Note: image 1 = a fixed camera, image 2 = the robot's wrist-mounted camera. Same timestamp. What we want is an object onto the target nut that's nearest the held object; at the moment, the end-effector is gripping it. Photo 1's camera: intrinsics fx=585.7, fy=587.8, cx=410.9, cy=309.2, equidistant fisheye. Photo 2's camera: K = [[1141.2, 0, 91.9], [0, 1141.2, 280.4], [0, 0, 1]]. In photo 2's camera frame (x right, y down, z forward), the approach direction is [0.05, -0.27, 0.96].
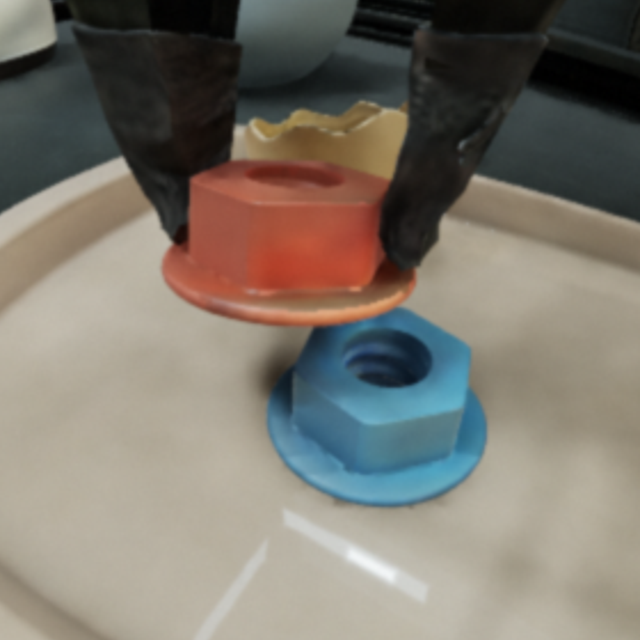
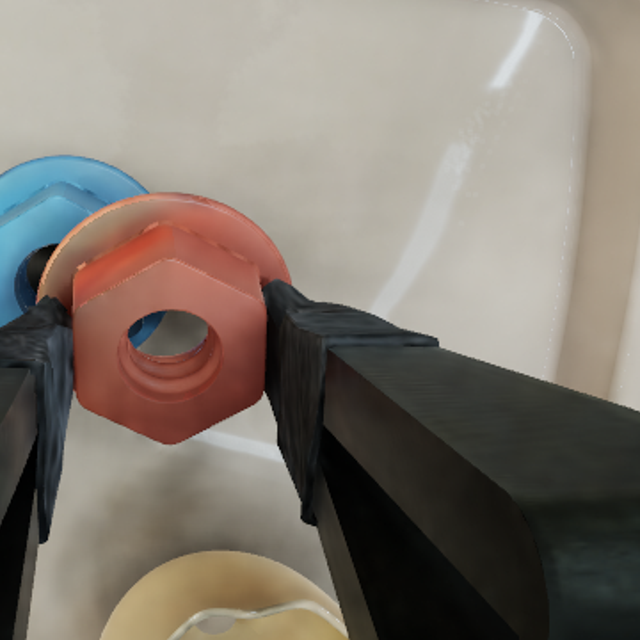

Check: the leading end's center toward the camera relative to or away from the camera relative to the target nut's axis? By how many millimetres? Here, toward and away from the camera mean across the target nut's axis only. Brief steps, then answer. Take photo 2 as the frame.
Photo 2: leading end at (164, 308), target nut at (59, 287)
Photo 1: leading end at (289, 271), target nut at (387, 355)
Let g be the gap along the axis, d the offset away from photo 2's camera, and s the offset to the right in photo 2
s ≈ 14.8 mm
In photo 2 it looks -1.0 mm out along the axis: 0.29 g + 0.95 d - 0.15 s = -1.0
In photo 1 it looks 9.0 mm out along the axis: 0.78 g + 0.62 d + 0.14 s = 9.0
Solving: g = 10.4 mm, d = -1.9 mm
So: toward, 1.9 mm
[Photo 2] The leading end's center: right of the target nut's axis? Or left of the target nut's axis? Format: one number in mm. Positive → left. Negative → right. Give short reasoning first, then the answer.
Leading end at (164, 308), target nut at (59, 287)
Gap along the axis ≈ 10.3 mm
Pushed straight on, it lands at (163, 287)
Its miss has a component of 103.3 px right
Scale that way ≈ 6.96 px/mm
Offset = 103.3 / 6.96 = 14.8 mm
So: -14.8
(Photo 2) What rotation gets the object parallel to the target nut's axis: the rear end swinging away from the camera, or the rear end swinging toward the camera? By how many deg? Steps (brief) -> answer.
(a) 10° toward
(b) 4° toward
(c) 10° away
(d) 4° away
If it were straight, the object would be seen about 17° from end-on
It's seen about 27° from end-on
Its rear end leans 27 - 17 = 10° away from the camera, so its leading end points toward the camera
So: a
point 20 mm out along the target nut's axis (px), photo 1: (407, 229)
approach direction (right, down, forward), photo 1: [-0.14, 0.81, 0.56]
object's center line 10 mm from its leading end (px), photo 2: (168, 344)
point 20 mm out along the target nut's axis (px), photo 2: (47, 331)
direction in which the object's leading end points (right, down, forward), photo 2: [0.00, -0.43, 0.90]
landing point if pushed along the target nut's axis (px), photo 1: (287, 332)
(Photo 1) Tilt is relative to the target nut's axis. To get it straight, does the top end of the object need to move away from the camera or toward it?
Toward
